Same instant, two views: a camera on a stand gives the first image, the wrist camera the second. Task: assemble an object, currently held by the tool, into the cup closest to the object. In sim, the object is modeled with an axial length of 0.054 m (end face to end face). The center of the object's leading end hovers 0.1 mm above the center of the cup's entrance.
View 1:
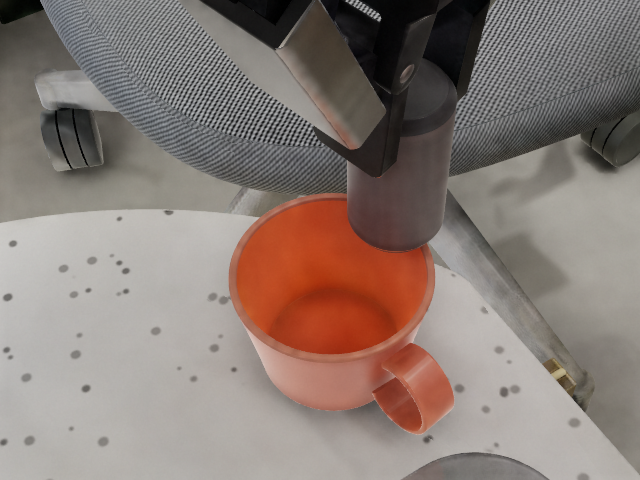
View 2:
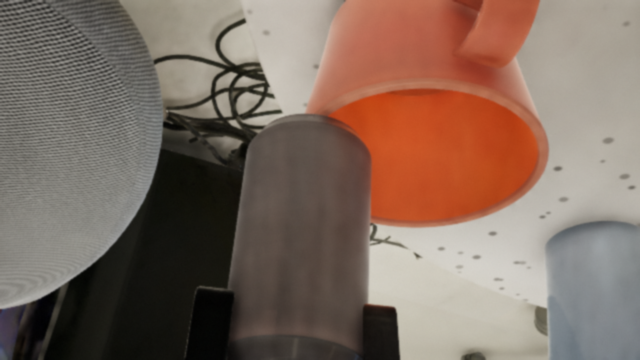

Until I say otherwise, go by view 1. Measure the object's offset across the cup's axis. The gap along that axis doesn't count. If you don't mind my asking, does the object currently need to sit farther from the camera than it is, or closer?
closer

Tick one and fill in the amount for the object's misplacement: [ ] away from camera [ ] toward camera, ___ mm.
Away from camera, 18.3 mm

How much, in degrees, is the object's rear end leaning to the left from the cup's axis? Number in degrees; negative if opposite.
0

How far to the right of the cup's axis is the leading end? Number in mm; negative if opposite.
18.0

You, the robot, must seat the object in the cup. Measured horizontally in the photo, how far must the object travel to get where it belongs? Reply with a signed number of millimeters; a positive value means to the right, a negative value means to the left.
-18.0 mm

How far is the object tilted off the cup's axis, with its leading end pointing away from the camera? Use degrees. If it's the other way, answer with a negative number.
0
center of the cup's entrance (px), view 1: (331, 271)
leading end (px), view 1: (394, 220)
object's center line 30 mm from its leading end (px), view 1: (398, 150)
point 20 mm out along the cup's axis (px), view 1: (330, 227)
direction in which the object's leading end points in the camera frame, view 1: [0.02, 0.61, 0.79]
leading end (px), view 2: (310, 146)
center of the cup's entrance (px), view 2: (418, 166)
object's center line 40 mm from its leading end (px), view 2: (296, 311)
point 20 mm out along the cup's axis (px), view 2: (420, 242)
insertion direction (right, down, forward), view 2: [0.05, -0.83, 0.55]
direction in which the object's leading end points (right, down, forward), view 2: [0.06, -0.83, 0.55]
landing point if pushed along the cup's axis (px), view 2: (310, 145)
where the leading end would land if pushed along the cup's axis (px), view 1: (394, 220)

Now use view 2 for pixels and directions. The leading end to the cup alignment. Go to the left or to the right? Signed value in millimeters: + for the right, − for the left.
24.7

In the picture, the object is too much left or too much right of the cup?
Too much left
